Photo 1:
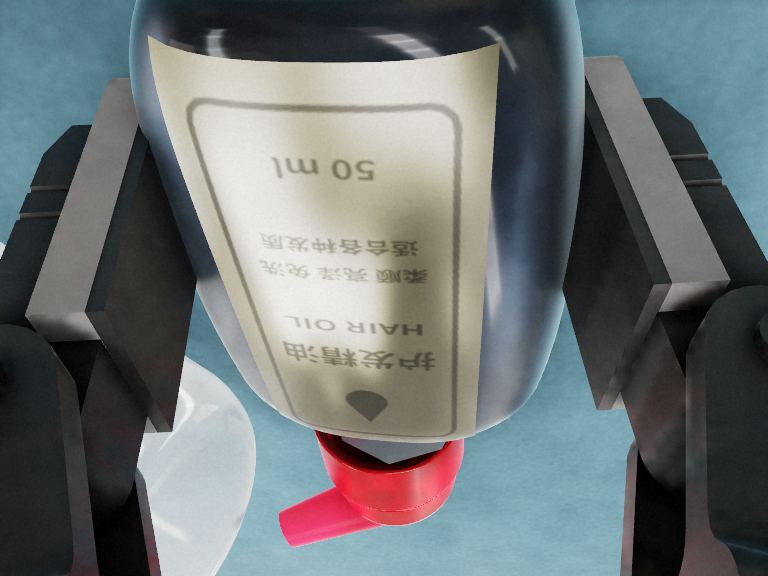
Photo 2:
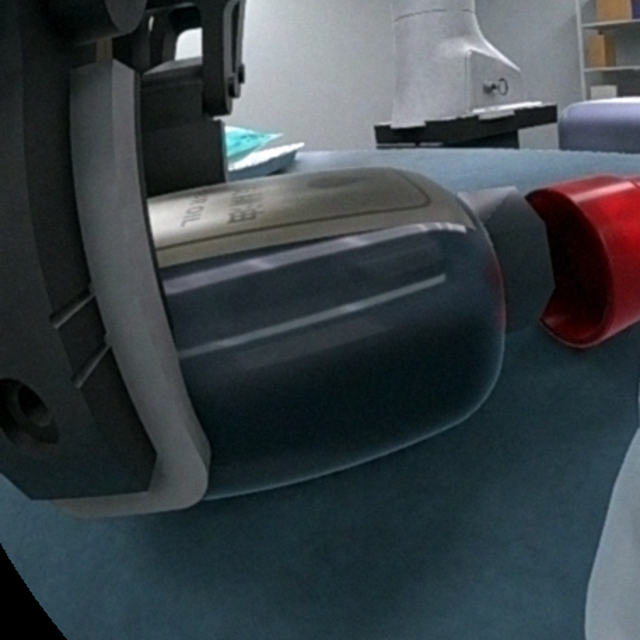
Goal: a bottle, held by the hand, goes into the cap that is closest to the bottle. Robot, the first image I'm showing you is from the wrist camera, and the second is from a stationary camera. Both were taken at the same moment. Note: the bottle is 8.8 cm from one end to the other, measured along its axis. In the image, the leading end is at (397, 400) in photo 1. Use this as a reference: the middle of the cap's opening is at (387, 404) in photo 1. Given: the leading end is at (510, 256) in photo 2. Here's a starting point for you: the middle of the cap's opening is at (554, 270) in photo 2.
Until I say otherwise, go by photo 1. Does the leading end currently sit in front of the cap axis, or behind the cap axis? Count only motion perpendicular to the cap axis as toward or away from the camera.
In front
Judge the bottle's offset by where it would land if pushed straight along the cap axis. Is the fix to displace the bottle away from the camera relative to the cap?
Yes
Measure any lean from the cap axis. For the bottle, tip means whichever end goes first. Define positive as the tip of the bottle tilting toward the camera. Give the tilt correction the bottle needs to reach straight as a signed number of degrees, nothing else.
5
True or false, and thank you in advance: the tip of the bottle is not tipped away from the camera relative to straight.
False
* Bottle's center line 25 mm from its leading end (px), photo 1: (388, 326)
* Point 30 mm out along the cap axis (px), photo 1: (372, 308)
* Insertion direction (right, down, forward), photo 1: [0.09, 0.68, 0.72]
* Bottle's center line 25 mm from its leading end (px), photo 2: (375, 285)
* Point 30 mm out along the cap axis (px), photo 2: (405, 324)
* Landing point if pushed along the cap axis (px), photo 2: (544, 245)
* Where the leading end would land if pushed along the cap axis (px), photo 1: (400, 422)
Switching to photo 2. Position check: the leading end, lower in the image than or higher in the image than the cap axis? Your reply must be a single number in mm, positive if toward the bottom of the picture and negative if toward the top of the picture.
-5
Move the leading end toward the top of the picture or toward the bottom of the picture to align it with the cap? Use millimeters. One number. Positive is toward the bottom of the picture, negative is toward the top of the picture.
5
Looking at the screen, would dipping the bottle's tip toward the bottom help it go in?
No
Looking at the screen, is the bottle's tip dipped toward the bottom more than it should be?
Yes
